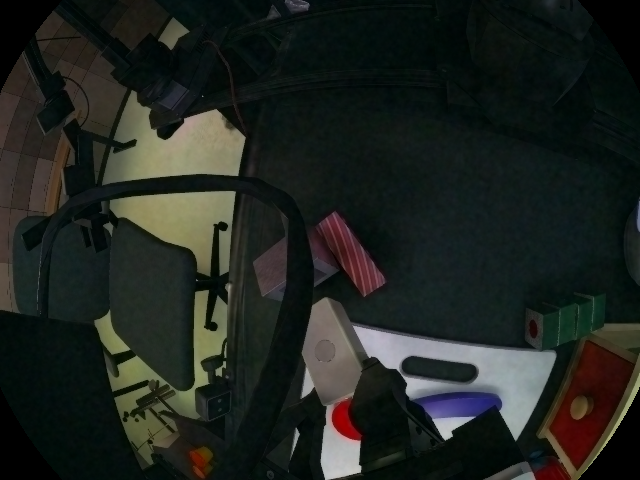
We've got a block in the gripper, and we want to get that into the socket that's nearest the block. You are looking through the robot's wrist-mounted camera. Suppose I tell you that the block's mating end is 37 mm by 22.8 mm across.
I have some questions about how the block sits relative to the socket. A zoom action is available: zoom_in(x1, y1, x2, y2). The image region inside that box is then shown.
zoom_in(170, 220, 410, 460)
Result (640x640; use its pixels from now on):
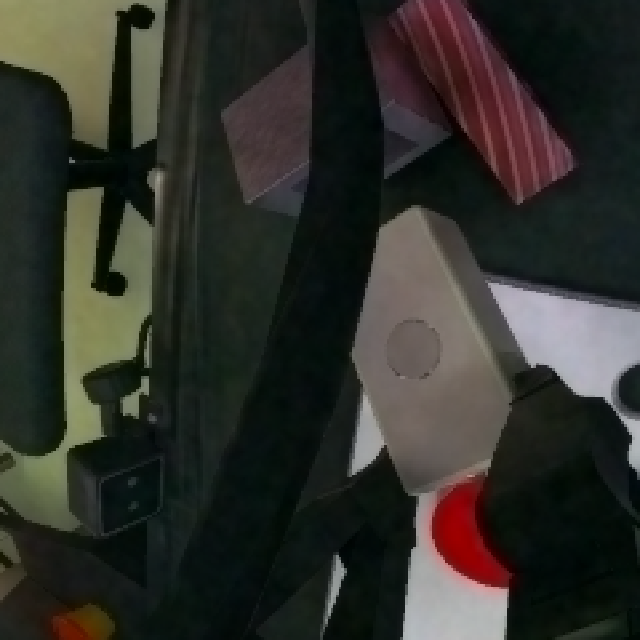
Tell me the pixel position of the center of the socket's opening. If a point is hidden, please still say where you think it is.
[354, 166]
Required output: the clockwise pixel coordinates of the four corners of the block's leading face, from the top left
[317, 263], [416, 200], [454, 217], [362, 274]
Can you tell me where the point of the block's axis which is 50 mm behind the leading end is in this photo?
[453, 398]
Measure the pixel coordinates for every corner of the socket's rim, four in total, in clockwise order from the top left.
[287, 189], [381, 125], [420, 144], [332, 202]
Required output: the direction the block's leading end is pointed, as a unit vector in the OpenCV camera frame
[-0.35, -0.70, 0.62]
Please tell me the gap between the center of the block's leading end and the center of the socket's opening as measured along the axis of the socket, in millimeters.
28.5 mm
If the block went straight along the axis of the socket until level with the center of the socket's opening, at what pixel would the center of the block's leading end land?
[354, 160]
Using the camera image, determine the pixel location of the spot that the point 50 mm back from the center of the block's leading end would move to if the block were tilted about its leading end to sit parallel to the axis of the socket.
[453, 400]
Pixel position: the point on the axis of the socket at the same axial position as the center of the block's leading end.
[386, 246]
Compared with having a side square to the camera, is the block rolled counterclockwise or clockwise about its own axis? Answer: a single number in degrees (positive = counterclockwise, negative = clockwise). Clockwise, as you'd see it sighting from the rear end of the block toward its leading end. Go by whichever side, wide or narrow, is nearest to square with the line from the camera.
25
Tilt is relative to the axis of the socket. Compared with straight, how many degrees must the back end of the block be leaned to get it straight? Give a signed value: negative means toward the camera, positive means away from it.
+4°
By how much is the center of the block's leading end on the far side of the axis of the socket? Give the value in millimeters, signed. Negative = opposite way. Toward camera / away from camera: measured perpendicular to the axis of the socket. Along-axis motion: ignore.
-4.3
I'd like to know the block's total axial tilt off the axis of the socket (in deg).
4°
